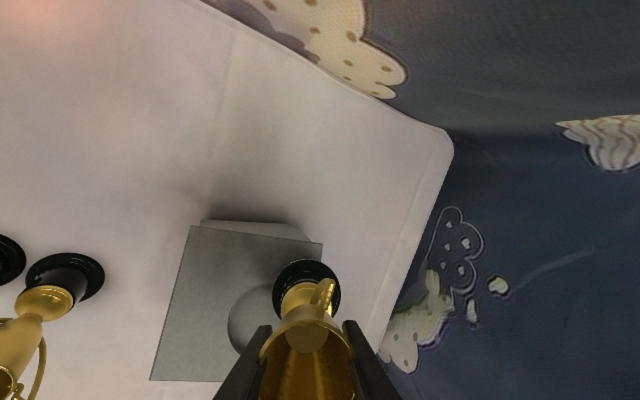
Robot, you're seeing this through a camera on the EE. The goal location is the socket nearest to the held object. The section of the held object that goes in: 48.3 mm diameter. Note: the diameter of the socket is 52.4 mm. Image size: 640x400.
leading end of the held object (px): (306, 294)
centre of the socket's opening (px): (265, 321)
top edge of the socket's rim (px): (267, 283)
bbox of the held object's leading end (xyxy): [271, 258, 340, 331]
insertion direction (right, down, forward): [-0.23, 0.24, 0.94]
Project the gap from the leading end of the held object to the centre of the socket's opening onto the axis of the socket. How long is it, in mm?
Hard to tell when looking along the axis: roughly 12 to 33 mm. A side view would settle it.
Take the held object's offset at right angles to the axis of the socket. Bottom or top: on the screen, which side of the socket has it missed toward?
top
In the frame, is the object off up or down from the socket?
up
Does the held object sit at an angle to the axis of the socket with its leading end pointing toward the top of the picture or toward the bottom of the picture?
up
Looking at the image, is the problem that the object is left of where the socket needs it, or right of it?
It's right of it.
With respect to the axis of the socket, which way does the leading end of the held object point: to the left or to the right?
right
